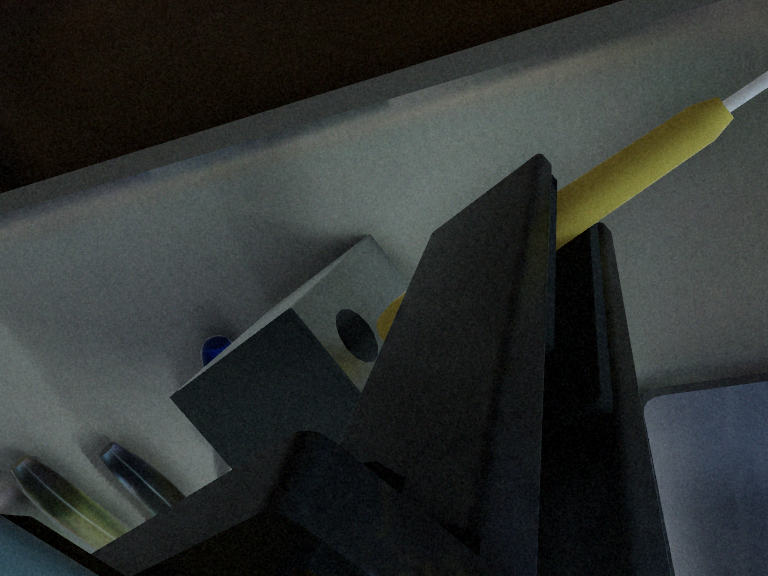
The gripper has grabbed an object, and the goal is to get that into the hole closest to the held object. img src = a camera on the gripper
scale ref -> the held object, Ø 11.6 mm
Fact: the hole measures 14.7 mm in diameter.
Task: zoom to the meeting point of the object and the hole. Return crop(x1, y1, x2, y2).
crop(300, 290, 430, 420)
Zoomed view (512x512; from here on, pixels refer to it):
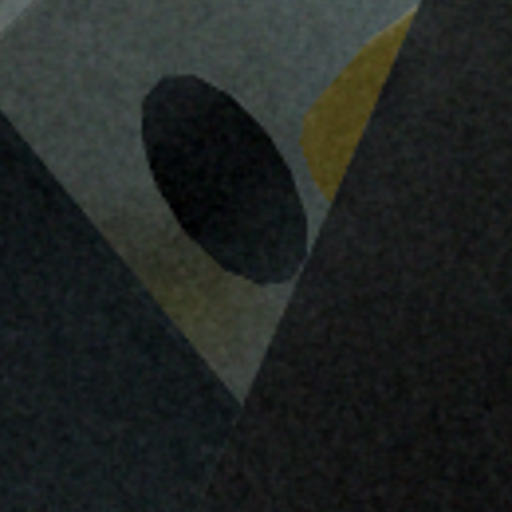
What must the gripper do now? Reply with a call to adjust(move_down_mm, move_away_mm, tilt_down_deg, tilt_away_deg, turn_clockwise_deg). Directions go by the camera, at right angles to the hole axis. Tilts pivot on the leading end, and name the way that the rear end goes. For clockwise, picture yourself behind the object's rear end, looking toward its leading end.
adjust(-3.6, -3.9, 1, 7, 0)
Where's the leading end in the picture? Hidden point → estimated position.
(334, 178)
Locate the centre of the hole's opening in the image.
(226, 178)
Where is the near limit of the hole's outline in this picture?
(170, 213)
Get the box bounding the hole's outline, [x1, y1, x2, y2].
[141, 76, 306, 284]
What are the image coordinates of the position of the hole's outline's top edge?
(161, 77)
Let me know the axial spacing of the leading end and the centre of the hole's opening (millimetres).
4 mm
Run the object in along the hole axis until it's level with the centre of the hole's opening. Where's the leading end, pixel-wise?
(285, 209)
